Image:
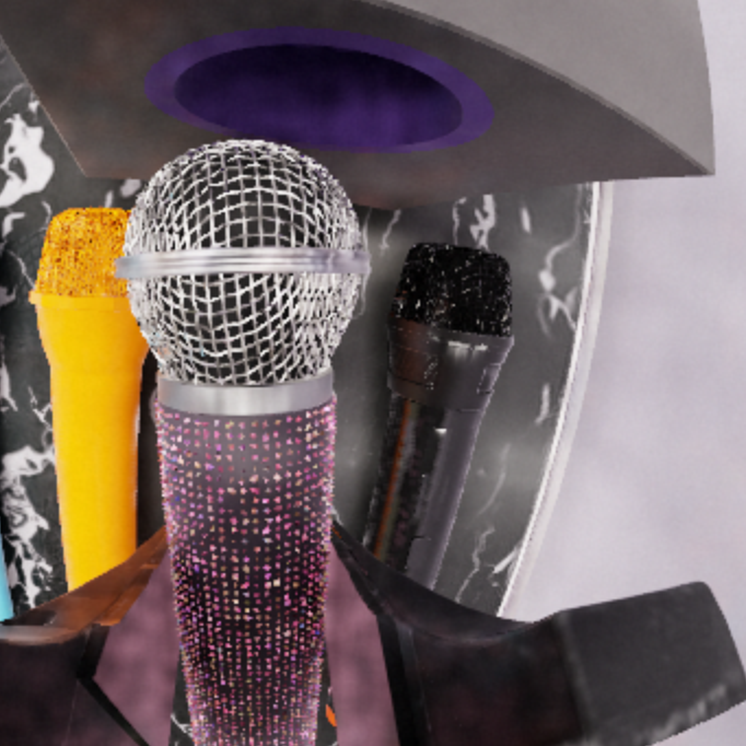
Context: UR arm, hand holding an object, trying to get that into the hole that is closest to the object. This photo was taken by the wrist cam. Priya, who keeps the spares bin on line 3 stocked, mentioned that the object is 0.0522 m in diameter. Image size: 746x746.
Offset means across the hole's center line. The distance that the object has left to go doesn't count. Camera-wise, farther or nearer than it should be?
Farther
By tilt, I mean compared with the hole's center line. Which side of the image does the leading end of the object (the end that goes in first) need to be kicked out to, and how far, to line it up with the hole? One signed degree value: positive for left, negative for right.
-5.7°
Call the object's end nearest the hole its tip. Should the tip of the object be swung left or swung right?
It should be swung right.
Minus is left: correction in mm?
14 mm
